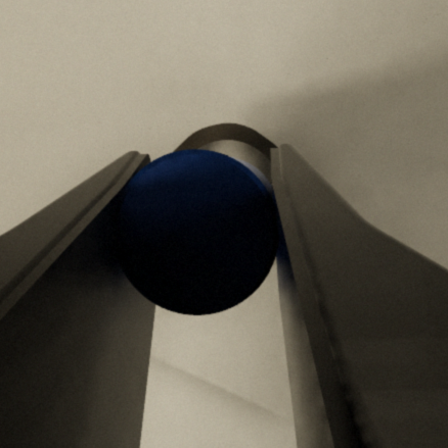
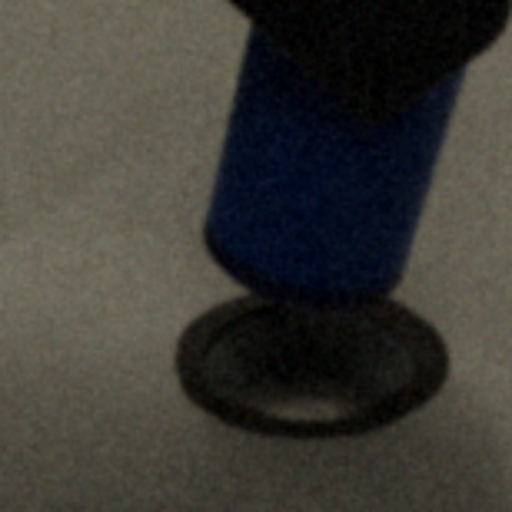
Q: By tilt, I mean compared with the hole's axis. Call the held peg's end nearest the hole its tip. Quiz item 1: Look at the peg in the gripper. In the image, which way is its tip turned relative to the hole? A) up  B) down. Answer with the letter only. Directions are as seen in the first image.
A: B
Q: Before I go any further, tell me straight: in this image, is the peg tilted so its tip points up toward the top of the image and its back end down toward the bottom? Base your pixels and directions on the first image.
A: No
